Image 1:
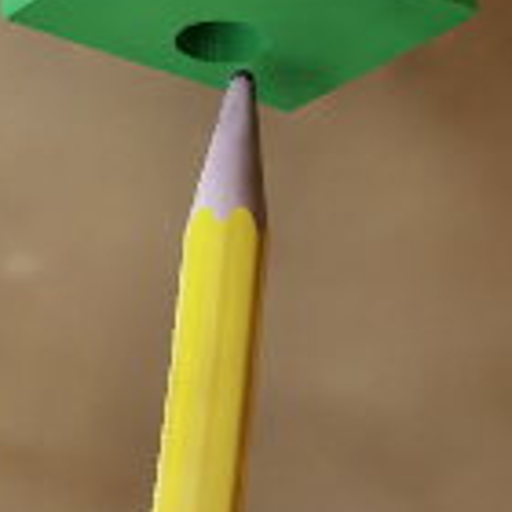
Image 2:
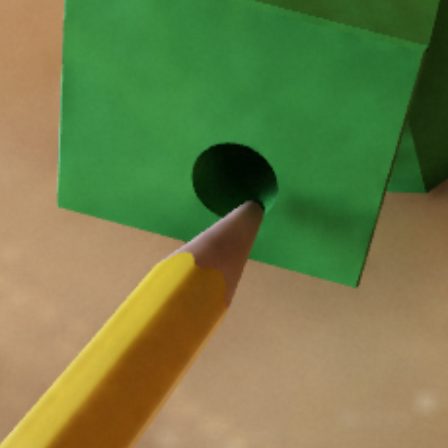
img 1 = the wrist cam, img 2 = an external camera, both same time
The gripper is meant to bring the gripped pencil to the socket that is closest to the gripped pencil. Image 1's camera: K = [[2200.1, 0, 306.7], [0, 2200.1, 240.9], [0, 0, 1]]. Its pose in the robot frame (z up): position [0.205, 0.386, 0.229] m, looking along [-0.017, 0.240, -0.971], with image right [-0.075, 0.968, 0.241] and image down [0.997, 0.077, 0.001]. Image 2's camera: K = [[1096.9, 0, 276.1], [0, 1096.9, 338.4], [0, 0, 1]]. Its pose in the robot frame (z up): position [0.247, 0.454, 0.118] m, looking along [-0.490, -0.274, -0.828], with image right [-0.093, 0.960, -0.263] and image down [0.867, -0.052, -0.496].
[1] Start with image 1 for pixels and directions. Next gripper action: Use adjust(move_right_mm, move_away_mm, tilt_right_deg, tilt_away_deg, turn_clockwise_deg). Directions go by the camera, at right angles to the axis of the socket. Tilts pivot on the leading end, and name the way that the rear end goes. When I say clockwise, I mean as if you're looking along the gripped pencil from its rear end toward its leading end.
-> adjust(-2.0, -2.0, 4, 9, 0)
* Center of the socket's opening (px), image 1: [222, 42]
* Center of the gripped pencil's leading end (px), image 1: [243, 71]
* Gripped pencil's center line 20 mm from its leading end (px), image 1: [220, 270]
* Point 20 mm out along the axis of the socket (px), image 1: [213, 258]
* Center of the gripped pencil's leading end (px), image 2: [258, 206]
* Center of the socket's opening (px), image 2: [234, 183]
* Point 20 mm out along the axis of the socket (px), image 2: [174, 320]
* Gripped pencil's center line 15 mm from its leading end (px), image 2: [194, 287]
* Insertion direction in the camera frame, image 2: [0.21, -0.65, 0.73]
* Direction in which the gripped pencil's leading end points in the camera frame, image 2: [0.33, -0.54, 0.78]
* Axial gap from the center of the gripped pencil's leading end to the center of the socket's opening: 1.7 mm
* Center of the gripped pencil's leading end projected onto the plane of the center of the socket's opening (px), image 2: [262, 195]
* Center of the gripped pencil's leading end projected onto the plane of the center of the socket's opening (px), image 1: [244, 53]

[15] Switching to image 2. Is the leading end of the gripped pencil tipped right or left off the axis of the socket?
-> Right
